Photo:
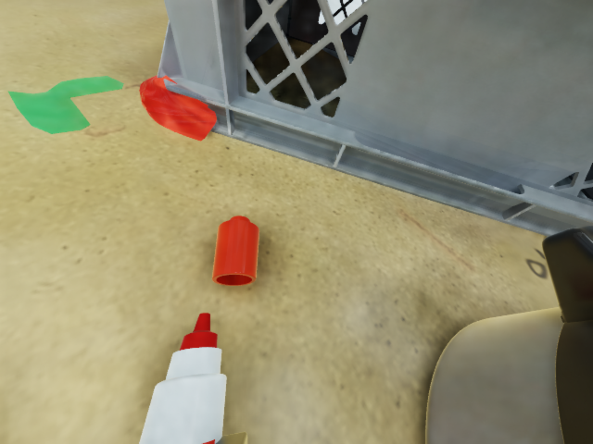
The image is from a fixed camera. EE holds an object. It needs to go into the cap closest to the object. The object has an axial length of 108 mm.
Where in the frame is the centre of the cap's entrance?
x=234, y=280
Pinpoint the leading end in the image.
x=204, y=314
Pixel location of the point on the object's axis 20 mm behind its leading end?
x=189, y=401
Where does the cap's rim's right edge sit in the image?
x=252, y=280
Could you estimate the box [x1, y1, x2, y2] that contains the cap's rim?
[216, 274, 252, 285]
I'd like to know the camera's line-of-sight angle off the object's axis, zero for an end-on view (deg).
73°
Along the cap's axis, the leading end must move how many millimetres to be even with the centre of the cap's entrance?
13 mm
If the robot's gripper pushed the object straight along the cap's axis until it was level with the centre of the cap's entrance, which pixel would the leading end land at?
x=211, y=274
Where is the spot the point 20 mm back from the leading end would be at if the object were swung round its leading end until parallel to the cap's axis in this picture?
x=190, y=400
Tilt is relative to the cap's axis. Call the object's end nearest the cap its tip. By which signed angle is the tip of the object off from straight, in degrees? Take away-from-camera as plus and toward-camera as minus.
+9°
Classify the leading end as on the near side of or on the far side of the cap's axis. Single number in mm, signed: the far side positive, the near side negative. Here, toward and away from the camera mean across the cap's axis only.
-6
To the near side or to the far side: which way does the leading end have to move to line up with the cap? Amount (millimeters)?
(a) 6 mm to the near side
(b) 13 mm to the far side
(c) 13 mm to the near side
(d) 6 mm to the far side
d
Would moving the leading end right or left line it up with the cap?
right
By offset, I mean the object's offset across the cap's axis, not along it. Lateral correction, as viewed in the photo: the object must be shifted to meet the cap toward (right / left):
Right
